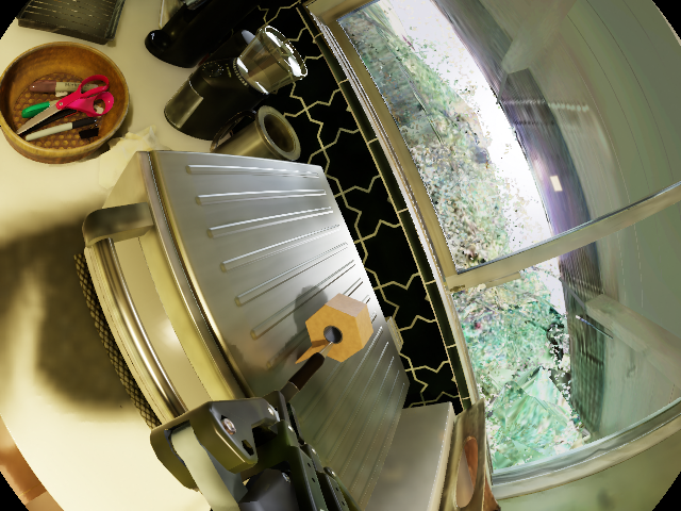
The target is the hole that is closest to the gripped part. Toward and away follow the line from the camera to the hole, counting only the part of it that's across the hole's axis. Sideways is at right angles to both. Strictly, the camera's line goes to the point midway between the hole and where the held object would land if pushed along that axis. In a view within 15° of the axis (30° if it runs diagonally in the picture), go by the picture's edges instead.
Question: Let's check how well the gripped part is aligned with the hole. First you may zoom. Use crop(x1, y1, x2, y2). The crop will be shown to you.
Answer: crop(250, 300, 360, 410)
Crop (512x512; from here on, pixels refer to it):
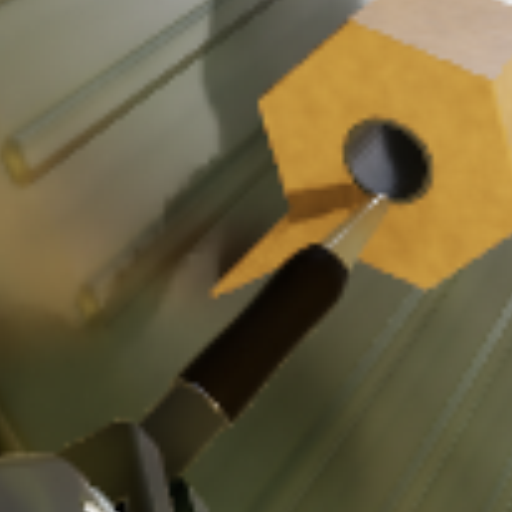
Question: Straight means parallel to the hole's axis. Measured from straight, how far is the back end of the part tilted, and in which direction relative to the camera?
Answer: 20°, away from the camera
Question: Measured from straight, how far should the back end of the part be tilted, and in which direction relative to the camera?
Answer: 20°, toward the camera
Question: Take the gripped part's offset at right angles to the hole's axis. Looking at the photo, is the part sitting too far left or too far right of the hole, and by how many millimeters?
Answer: Too far right, 3.7 mm
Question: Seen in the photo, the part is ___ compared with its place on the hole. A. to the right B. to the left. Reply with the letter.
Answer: A
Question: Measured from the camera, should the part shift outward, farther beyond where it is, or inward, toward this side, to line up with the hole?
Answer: Inward
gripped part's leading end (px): [384, 199]
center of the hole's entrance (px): [387, 161]
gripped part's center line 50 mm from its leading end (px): [191, 413]
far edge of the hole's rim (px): [365, 186]
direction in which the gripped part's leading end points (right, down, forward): [0.54, -0.45, 0.71]
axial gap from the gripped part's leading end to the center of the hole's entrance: 4.9 mm
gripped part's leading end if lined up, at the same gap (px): [375, 175]
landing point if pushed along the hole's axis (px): [396, 185]
